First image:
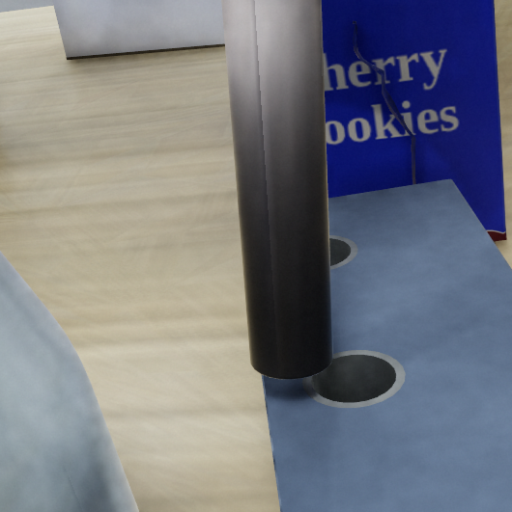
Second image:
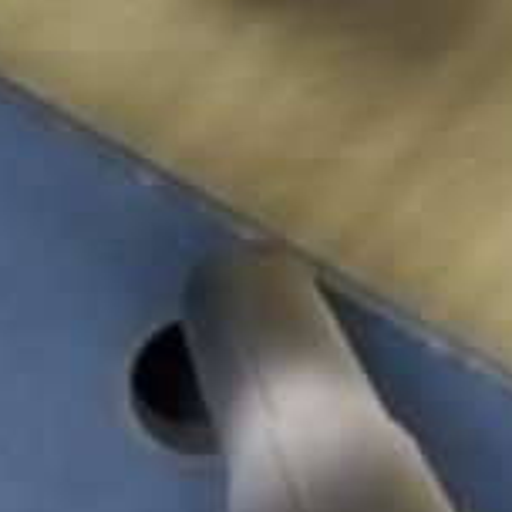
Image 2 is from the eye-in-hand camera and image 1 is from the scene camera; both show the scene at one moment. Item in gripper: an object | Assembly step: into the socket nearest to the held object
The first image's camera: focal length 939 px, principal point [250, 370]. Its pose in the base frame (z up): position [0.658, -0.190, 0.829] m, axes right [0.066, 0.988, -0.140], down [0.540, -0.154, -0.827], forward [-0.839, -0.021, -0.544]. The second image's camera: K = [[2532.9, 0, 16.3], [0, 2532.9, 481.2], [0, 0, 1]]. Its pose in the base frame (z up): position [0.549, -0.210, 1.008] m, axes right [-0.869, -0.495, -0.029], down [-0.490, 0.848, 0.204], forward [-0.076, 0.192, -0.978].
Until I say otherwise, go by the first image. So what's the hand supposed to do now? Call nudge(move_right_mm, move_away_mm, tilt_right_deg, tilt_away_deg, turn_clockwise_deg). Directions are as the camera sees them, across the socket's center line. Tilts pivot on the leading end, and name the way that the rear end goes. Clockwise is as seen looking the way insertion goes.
nudge(10.8, 1.3, -4, -6, 0)

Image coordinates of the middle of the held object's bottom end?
[291, 361]

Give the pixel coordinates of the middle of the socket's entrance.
[353, 377]

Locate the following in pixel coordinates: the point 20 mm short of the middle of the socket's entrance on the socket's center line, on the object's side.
[344, 282]

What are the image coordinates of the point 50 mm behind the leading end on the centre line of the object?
[275, 76]

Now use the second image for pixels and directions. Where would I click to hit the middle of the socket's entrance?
[200, 386]

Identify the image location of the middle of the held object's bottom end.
[248, 307]

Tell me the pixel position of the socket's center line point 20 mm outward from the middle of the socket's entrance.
[208, 419]

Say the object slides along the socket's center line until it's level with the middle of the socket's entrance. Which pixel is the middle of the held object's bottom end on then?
[245, 299]

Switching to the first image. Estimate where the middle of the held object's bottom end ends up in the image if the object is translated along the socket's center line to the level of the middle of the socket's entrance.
[295, 388]

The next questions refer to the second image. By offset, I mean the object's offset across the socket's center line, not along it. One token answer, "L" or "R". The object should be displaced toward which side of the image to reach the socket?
L
